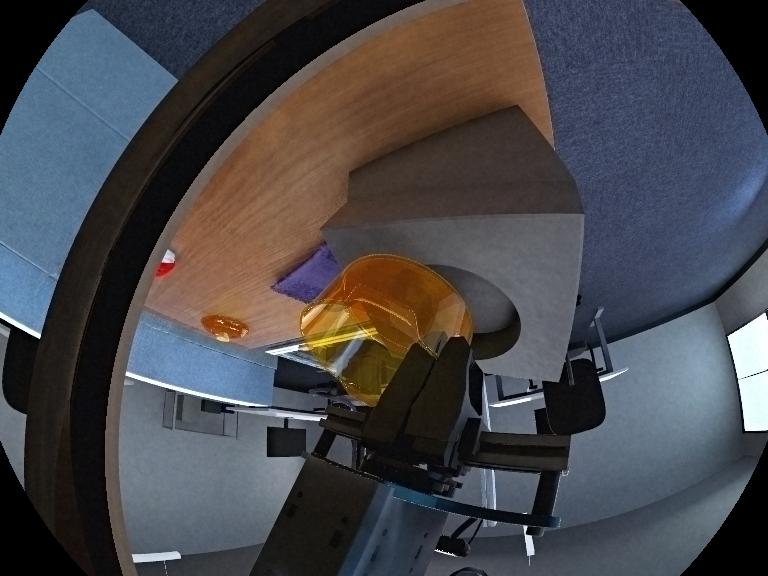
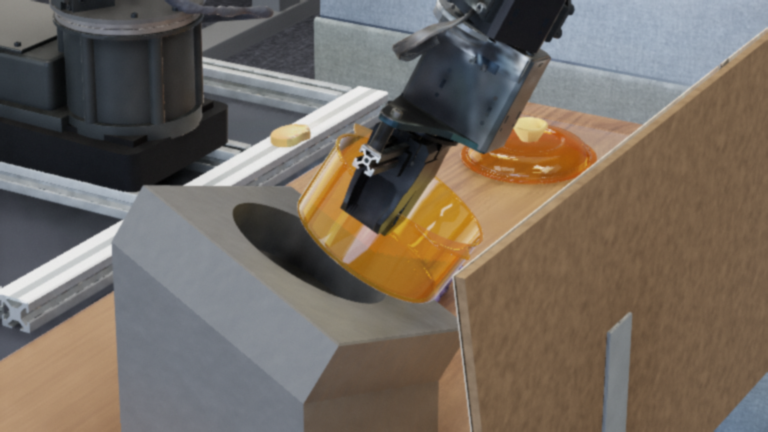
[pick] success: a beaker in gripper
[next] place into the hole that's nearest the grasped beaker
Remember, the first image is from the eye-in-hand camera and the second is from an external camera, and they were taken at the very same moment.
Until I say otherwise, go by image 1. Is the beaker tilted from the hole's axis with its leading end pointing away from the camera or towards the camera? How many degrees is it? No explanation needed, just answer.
away, 4°
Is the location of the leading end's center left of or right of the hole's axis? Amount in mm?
left, 26 mm
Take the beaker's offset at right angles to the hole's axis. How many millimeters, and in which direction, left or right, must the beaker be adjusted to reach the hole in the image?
26 mm, right
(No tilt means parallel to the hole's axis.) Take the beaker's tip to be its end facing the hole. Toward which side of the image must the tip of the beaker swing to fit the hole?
Left
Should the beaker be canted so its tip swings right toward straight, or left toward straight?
Left
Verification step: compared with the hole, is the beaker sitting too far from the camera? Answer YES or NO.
NO
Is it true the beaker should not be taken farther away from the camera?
No
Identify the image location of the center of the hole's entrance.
[449, 320]
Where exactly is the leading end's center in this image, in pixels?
[403, 313]
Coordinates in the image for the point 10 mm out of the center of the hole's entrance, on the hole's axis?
[444, 333]
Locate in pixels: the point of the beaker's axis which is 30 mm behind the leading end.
[378, 354]
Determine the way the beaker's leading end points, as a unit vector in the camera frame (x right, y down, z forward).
[0.45, -0.62, 0.64]
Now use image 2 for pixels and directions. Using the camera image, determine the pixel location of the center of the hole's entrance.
[309, 252]
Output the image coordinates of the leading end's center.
[365, 251]
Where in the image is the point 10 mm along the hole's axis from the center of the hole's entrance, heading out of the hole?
[320, 235]
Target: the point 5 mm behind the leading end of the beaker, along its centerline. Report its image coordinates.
[371, 243]
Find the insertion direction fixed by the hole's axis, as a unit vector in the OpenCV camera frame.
[-0.50, 0.82, 0.28]
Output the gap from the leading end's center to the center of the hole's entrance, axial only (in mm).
11 mm
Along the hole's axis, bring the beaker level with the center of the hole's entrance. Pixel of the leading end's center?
[354, 269]
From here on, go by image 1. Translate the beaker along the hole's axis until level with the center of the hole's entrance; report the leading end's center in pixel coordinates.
[410, 299]
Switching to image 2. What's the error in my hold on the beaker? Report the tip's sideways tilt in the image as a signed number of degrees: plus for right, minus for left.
-5°
